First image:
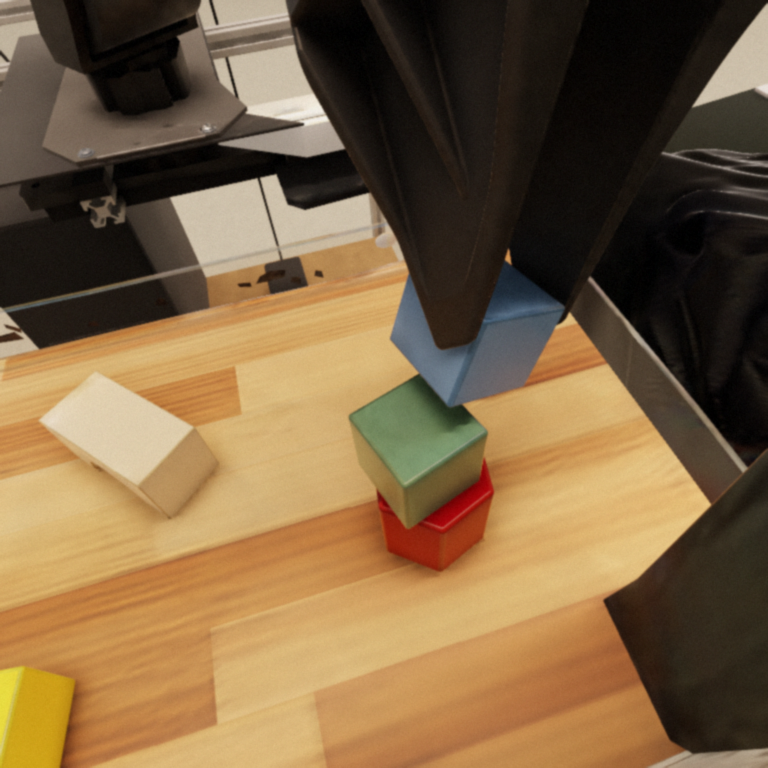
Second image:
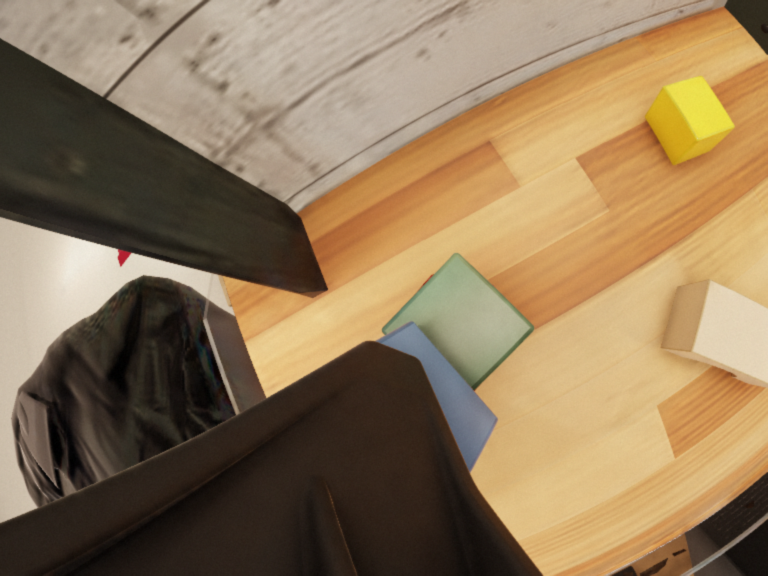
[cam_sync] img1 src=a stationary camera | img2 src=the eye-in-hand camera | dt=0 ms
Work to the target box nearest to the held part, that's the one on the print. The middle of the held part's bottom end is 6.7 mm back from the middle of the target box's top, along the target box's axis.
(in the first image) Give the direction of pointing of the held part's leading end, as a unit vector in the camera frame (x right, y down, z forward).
[-0.22, 0.74, 0.63]

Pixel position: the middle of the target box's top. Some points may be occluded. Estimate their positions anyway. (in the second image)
[456, 329]

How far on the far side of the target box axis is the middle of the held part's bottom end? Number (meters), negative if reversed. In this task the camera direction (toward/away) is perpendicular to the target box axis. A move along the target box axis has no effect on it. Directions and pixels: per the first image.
0.0163

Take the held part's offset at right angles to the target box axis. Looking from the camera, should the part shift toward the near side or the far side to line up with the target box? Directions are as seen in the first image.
Near side

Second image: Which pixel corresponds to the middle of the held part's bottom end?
[416, 401]

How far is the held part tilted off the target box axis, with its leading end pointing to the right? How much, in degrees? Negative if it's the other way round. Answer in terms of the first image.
-15.3

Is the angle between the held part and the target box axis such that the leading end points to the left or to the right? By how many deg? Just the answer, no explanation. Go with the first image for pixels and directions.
left, 15.3 degrees

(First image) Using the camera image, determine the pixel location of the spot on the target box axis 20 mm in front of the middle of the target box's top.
[415, 379]

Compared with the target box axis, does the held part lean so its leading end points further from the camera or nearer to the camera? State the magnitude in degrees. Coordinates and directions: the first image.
nearer, 13.8 degrees

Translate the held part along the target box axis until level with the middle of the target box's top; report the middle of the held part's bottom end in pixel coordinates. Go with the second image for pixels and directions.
[421, 396]

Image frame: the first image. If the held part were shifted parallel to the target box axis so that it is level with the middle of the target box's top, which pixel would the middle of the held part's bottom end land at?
[454, 377]

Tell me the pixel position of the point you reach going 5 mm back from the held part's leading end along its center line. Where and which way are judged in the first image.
[461, 350]

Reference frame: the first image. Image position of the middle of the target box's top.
[416, 422]

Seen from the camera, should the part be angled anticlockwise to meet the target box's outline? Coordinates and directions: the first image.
Yes

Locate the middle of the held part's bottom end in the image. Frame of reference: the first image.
[455, 363]

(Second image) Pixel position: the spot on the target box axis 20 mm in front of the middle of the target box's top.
[448, 330]

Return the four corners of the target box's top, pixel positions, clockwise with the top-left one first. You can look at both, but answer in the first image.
[345, 414], [427, 366], [490, 431], [404, 488]

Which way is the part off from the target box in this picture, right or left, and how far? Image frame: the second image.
Left, 8.9 mm

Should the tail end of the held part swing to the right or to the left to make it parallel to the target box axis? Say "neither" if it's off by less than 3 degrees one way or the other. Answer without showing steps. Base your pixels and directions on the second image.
right
